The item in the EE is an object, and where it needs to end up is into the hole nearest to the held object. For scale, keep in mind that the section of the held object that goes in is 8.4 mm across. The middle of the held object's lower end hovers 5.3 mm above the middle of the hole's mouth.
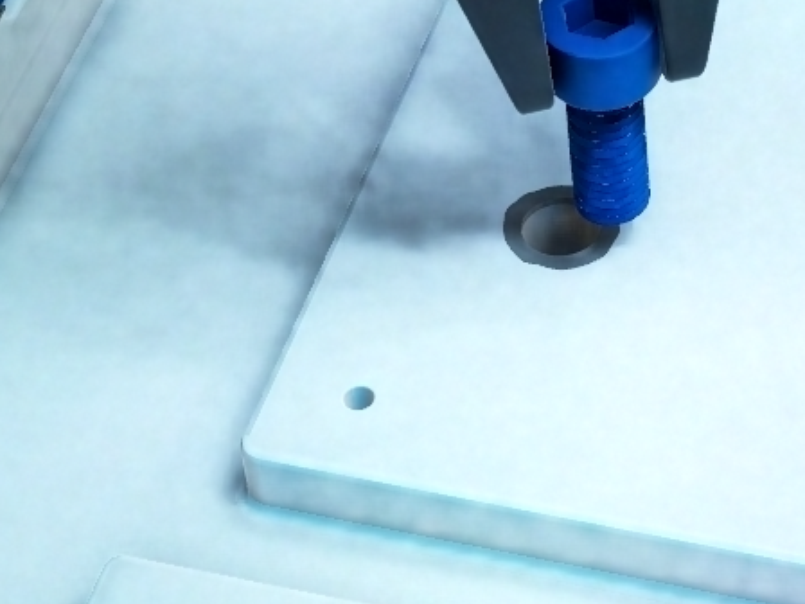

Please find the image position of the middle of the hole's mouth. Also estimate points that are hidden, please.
x=561, y=226
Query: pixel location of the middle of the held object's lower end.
x=612, y=200
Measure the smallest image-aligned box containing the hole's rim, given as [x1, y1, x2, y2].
[521, 197, 601, 255]
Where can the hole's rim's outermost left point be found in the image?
x=520, y=229
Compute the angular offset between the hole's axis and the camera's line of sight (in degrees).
44
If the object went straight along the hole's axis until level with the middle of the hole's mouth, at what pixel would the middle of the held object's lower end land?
x=615, y=234
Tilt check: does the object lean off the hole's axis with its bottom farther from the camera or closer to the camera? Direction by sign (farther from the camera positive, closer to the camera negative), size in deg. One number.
3
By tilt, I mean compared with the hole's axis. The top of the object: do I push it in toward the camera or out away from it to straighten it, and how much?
Out away from the camera, 3 degrees
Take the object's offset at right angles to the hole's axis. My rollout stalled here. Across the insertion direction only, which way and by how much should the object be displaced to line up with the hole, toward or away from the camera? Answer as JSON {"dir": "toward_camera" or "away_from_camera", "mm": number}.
{"dir": "away_from_camera", "mm": 2}
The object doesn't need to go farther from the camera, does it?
Yes, it does.
